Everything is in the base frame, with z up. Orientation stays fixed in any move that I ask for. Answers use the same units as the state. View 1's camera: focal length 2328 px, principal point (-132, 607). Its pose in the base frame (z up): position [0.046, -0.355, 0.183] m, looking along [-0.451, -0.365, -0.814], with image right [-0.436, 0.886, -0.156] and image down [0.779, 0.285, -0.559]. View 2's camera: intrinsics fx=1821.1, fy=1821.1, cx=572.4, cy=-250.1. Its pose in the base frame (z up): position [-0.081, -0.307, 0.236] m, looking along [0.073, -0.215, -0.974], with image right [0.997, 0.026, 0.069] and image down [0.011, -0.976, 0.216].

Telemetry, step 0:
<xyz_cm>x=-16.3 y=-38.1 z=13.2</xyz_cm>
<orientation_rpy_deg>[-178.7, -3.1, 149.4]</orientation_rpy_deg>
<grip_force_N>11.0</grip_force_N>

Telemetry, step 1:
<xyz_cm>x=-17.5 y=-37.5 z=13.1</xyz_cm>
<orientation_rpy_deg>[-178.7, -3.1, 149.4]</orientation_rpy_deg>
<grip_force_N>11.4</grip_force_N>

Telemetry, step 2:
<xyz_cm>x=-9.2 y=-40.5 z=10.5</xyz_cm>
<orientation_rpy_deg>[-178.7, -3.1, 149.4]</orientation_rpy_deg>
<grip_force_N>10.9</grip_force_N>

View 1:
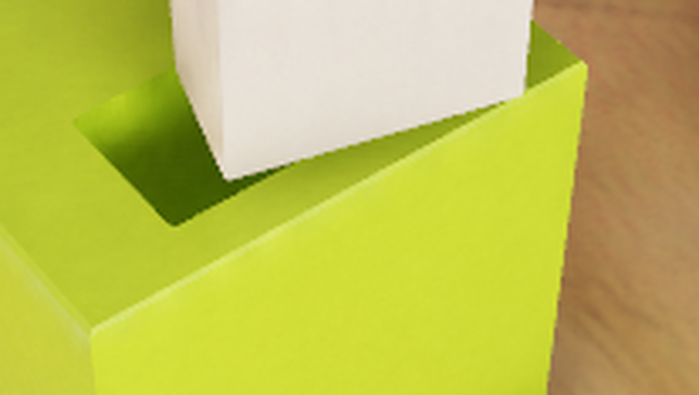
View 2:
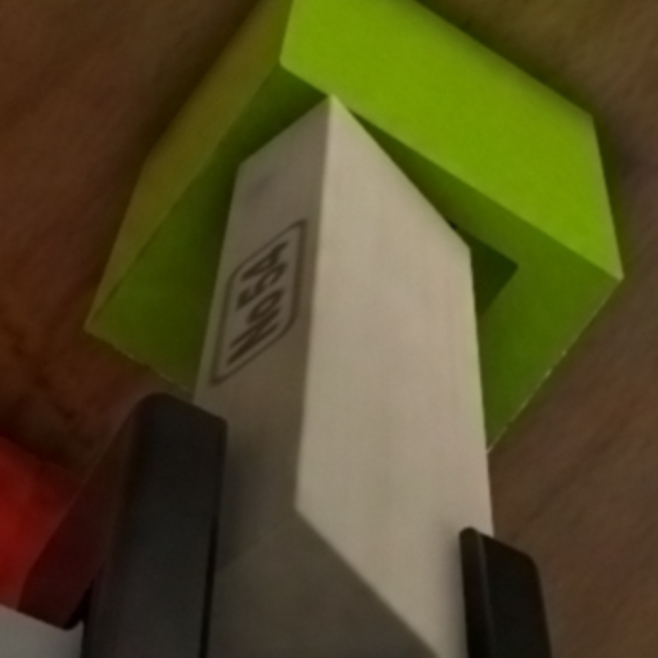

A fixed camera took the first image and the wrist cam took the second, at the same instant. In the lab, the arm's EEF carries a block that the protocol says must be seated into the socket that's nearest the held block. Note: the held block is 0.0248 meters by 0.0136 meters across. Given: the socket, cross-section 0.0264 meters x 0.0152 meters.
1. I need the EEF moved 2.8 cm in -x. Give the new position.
x=-12.0 y=-40.5 z=10.5
